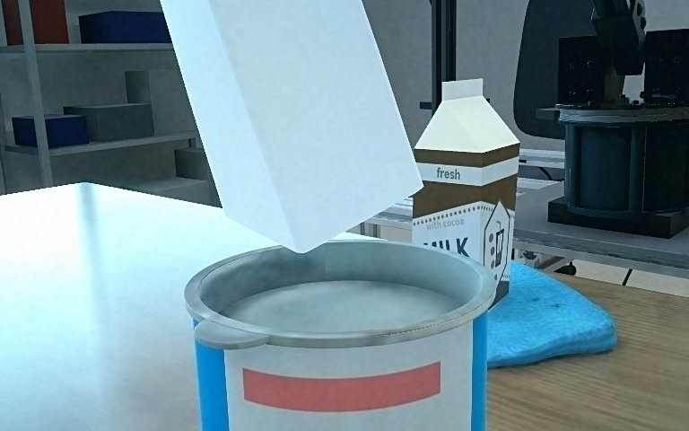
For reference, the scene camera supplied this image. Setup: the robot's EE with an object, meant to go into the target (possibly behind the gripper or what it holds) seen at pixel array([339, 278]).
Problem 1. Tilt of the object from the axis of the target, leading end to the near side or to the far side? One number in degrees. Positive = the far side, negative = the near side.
13
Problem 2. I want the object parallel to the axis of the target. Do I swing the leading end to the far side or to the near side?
near side
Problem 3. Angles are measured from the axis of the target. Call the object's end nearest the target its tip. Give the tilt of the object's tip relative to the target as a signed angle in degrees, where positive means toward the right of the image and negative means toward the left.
+14°
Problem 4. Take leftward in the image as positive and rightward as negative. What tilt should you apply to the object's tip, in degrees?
14°
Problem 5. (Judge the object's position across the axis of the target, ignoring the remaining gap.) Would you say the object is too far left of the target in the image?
Yes
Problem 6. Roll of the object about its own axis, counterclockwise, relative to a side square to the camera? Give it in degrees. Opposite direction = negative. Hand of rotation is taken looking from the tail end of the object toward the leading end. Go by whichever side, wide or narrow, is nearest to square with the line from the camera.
25
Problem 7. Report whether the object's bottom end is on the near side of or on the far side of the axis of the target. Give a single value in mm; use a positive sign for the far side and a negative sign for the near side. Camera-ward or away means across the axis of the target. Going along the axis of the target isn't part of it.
8.0
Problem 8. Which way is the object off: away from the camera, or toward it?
away
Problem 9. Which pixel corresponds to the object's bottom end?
[319, 203]
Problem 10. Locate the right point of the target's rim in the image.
[478, 272]
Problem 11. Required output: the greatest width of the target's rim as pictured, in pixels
282 px
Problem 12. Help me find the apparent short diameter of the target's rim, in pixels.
90 px
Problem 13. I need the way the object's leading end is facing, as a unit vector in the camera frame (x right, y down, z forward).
[0.27, 0.87, 0.43]
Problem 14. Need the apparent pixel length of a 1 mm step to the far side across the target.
1.4
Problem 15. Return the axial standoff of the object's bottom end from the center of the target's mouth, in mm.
15.2 mm
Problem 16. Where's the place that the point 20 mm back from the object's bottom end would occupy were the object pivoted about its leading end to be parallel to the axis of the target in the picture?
[315, 114]
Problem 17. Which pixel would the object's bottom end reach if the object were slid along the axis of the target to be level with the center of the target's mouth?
[321, 268]
